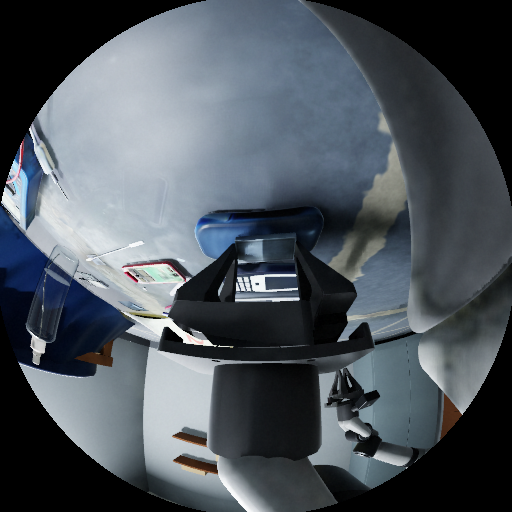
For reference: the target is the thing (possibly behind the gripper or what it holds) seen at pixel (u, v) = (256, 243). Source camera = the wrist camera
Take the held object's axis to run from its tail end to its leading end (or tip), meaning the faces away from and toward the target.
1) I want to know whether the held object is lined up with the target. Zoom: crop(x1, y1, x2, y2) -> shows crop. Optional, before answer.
crop(160, 70, 440, 350)
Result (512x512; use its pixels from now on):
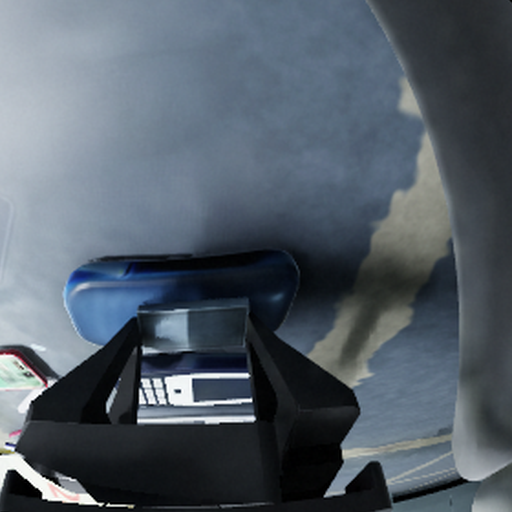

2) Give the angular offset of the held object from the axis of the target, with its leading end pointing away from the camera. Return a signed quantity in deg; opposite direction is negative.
6

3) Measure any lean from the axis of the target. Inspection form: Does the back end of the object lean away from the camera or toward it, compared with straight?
The back end leans 6° toward the camera.
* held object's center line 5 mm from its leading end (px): [192, 330]
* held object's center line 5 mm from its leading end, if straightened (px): [192, 331]
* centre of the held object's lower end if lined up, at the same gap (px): [177, 322]
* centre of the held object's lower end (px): [192, 322]
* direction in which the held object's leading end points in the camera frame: [0.03, -0.76, 0.64]
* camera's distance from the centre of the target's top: 15.9 cm
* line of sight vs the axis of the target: 52 degrees
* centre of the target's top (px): [177, 317]
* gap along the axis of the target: 3 mm
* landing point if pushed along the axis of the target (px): [192, 318]
